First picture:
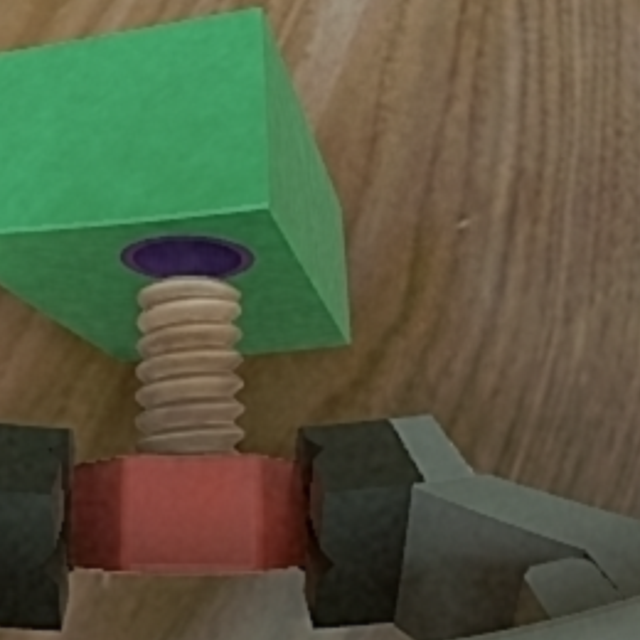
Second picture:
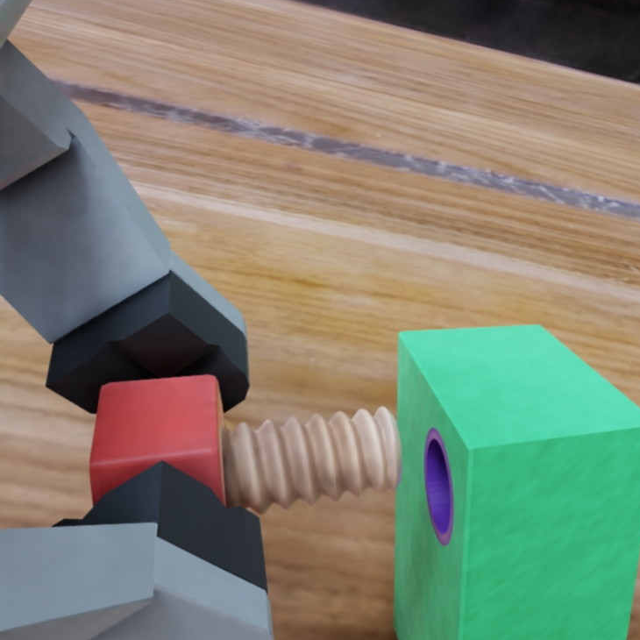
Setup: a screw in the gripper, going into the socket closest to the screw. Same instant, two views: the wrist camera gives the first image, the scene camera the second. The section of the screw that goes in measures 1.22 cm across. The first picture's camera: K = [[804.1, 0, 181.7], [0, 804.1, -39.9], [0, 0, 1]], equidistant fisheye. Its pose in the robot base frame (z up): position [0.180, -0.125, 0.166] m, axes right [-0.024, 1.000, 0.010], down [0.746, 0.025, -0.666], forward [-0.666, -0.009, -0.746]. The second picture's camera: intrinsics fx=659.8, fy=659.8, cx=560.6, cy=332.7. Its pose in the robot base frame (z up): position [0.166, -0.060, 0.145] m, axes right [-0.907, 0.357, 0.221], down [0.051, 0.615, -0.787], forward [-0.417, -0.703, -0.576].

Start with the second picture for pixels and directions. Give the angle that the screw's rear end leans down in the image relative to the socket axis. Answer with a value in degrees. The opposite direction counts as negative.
1.1
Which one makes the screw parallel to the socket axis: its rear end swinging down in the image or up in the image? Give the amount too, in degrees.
up, 1.1°
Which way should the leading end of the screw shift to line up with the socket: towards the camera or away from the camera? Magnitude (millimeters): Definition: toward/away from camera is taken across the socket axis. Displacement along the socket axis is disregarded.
away, 7.8 mm
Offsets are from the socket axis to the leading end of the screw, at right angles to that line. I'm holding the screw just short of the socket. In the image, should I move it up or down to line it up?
down
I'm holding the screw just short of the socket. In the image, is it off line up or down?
up
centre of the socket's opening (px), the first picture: (187, 260)
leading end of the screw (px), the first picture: (189, 288)
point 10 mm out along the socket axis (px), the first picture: (185, 331)
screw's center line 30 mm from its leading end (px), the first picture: (190, 539)
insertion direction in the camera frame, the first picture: [0.02, -0.75, 0.67]
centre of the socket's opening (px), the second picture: (437, 485)
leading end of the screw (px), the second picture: (394, 448)
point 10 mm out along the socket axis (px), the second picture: (371, 495)
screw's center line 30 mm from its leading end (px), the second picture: (145, 483)
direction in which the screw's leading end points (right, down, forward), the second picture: [0.90, -0.07, 0.44]
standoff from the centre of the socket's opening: 7.4 mm
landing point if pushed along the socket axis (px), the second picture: (445, 442)
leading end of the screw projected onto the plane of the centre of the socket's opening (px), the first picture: (190, 232)
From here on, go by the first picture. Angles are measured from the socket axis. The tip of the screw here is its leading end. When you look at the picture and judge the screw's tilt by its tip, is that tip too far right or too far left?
The tip is too far left.
